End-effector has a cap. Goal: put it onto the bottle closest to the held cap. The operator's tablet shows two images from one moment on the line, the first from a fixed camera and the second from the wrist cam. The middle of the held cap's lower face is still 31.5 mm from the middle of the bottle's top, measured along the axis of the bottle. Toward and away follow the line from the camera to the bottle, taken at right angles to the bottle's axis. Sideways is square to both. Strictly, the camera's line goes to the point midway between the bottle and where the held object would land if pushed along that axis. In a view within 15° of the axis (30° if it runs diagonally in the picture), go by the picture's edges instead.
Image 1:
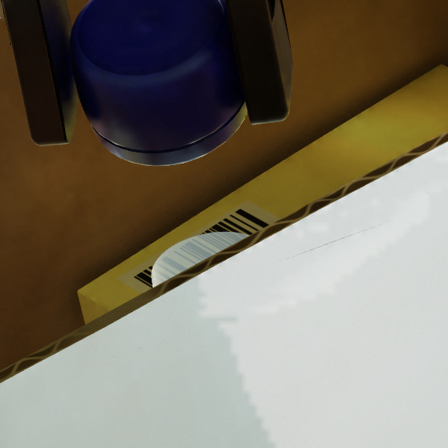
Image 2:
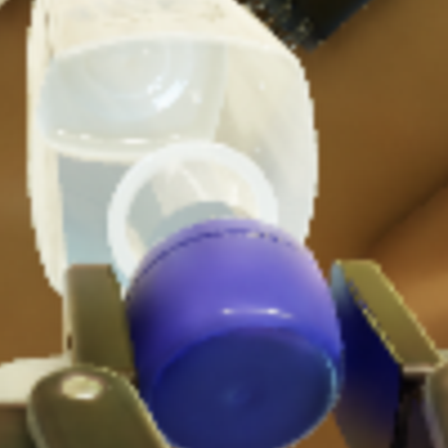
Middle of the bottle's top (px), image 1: (211, 266)
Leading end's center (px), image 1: (171, 106)
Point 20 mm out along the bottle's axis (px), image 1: (193, 178)
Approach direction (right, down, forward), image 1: [0.17, 0.83, 0.54]
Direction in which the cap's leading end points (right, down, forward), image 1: [0.20, 0.65, 0.73]
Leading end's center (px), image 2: (222, 295)
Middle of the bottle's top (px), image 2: (207, 260)
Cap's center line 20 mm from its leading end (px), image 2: (240, 385)
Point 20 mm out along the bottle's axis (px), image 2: (224, 307)
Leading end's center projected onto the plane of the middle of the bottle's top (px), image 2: (194, 223)
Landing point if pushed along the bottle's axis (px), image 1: (200, 245)
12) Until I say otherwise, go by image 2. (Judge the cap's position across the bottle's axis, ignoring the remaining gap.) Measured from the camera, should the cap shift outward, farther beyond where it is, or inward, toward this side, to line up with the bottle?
Outward
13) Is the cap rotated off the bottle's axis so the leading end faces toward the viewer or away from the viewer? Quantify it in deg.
Toward, 14 degrees
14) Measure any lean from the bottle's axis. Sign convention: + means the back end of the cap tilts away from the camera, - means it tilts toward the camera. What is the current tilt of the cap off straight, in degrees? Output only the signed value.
+14
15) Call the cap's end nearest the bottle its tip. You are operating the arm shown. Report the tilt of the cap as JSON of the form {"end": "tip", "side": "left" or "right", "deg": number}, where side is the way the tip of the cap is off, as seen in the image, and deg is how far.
{"end": "tip", "side": "right", "deg": 6}
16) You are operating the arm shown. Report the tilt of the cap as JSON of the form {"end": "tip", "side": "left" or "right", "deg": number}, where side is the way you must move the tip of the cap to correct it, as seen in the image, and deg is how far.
{"end": "tip", "side": "left", "deg": 6}
